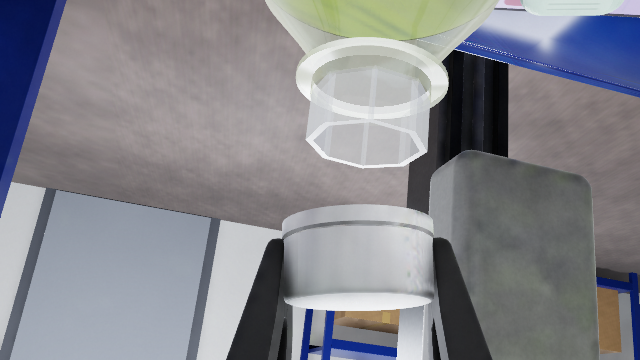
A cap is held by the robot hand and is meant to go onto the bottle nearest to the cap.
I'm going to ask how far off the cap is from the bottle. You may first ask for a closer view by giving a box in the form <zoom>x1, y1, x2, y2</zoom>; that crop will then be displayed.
<zoom>210, 40, 530, 360</zoom>
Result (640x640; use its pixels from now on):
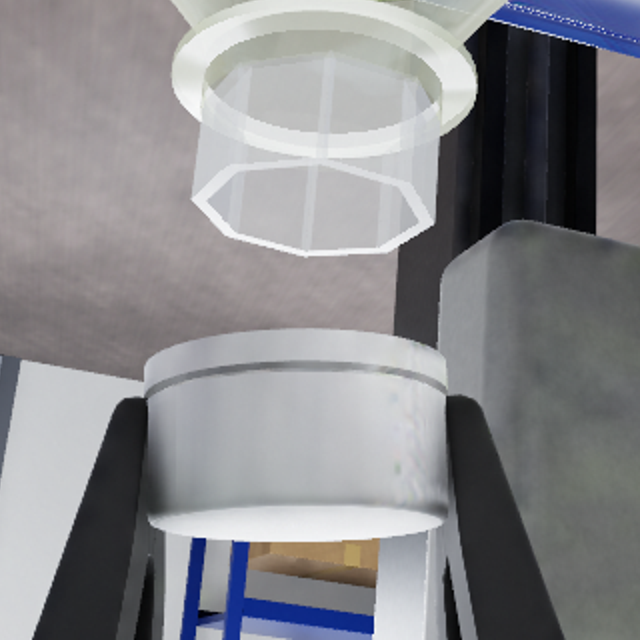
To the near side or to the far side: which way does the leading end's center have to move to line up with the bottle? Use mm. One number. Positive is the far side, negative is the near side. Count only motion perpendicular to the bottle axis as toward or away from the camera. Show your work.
Leading end at (294, 370), bottle at (311, 211)
Gap along the axis ≈ 14.7 mm
Pushed straight on, it lands at (306, 239)
Its miss has a component of 28.7 px to the far side
Scale that way ≈ 3.79 px/mm
Offset = 28.7 / 3.79 = 7.6 mm
Final answer: -7.6
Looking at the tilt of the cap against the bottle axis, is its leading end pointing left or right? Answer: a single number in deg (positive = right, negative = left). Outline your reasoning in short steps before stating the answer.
Leading end at (294, 370)
10 mm back along its center line: (296, 466)
If it were straight, that would be at (285, 465)
The difference has a component of 11.0 px right
At about 9.97 px/mm, that's 11.0 / 9.97 = 1.1 mm
Its rear end leans asin(1.1 / 10) = 6° that way, so its leading end points left
Final answer: -6
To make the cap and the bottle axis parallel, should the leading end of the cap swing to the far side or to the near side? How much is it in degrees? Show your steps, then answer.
Leading end at (294, 370)
10 mm back along its center line: (296, 466)
If it were straight, that would be at (285, 465)
The difference has a component of 0.9 px to the far side
At about 2.12 px/mm, that's 0.9 / 2.12 = 0.4 mm
Its rear end leans asin(0.4 / 10) = 2° that way, so its leading end points to the near side
Final answer: far side, 2°
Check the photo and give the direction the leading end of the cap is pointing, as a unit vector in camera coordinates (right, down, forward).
[0.00, -0.95, 0.31]
